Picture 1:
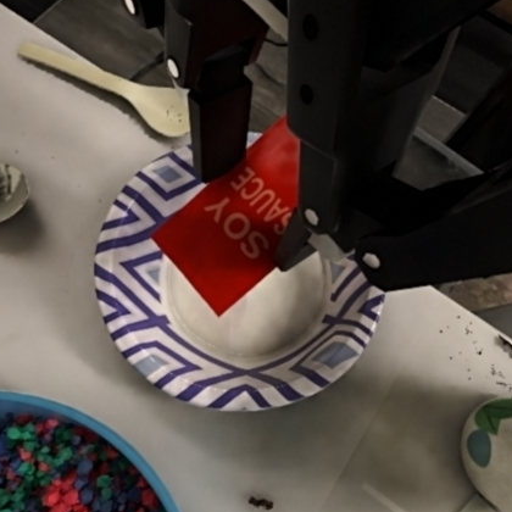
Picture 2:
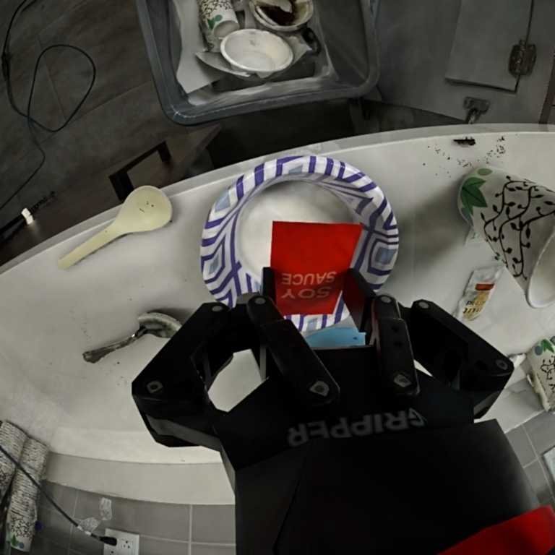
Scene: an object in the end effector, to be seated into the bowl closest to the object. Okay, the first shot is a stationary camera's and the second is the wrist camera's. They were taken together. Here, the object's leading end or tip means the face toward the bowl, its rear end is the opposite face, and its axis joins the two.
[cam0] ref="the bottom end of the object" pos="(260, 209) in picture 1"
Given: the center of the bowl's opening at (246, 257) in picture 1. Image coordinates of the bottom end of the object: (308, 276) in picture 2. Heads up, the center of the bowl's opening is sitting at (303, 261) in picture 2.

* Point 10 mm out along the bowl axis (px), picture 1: (245, 251)
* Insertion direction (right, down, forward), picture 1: [-0.05, 0.23, 0.97]
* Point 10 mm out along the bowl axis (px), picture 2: (306, 269)
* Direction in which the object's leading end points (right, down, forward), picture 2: [-0.04, -0.78, 0.63]
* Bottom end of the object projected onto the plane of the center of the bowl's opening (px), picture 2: (300, 247)
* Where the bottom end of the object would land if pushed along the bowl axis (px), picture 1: (259, 240)
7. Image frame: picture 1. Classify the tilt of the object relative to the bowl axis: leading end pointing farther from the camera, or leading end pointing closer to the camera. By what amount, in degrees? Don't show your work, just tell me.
8 degrees farther
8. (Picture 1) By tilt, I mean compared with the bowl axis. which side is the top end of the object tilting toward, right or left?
left
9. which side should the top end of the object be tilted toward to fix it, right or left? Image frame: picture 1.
right
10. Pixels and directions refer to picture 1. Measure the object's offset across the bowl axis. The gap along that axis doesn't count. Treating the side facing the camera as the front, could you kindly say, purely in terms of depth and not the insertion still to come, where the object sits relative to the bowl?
Behind it
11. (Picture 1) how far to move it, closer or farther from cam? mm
closer, 9.3 mm
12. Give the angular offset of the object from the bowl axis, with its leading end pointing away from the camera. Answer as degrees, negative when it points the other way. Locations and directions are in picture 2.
-14
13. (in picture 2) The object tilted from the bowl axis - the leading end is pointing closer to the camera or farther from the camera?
Closer
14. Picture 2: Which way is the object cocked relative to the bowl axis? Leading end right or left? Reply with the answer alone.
Right
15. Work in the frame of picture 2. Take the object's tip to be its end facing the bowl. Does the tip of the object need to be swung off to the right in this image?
No.
